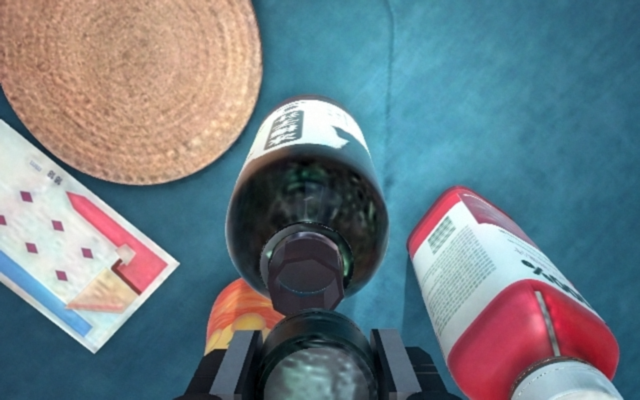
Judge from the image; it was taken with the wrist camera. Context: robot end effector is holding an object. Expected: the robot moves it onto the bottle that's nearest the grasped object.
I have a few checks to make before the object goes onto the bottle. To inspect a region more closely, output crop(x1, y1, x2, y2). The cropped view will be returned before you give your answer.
crop(220, 180, 440, 400)
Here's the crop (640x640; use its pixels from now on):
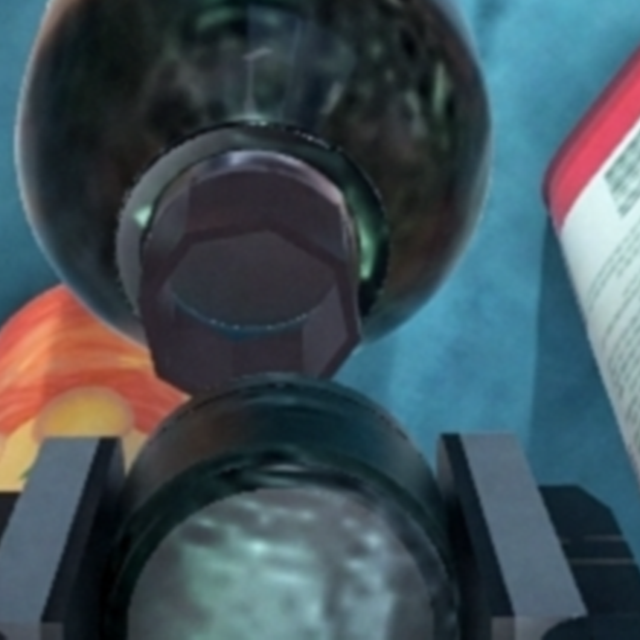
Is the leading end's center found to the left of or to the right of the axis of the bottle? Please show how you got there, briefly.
Leading end at (280, 527), bottle at (249, 320)
Gap along the axis ≈ 31.2 mm
Pushed straight on, it lands at (279, 356)
Its miss has a component of 29.7 px right
Scale that way ≈ 9.41 px/mm
Offset = 29.7 / 9.41 = 3.2 mm
Final answer: right
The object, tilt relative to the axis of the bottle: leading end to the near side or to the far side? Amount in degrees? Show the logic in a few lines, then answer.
Leading end at (280, 527)
10 mm back along its center line: (280, 580)
If it were straight, that would be at (280, 597)
The difference has a component of 16.3 px to the near side
At about 10.18 px/mm, that's 16.3 / 10.18 = 1.6 mm
Its tail end leans asin(1.6 / 10) = 9° that way, so its leading end points to the far side
Final answer: far side, 9°
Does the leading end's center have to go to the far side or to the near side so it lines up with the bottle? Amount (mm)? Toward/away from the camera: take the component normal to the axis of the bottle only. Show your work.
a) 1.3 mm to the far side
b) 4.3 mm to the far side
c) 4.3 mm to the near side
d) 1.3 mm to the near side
Leading end at (280, 527), bottle at (249, 320)
Gap along the axis ≈ 31.2 mm
Pushed straight on, it lands at (279, 356)
Its miss has a component of 36.1 px to the far side
Scale that way ≈ 8.42 px/mm
Offset = 36.1 / 8.42 = 4.3 mm
Final answer: c
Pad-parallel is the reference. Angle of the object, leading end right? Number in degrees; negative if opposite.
-1
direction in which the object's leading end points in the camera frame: [-0.01, -0.16, 0.99]
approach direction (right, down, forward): [-0.01, -0.32, 0.95]
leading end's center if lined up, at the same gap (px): (244, 485)
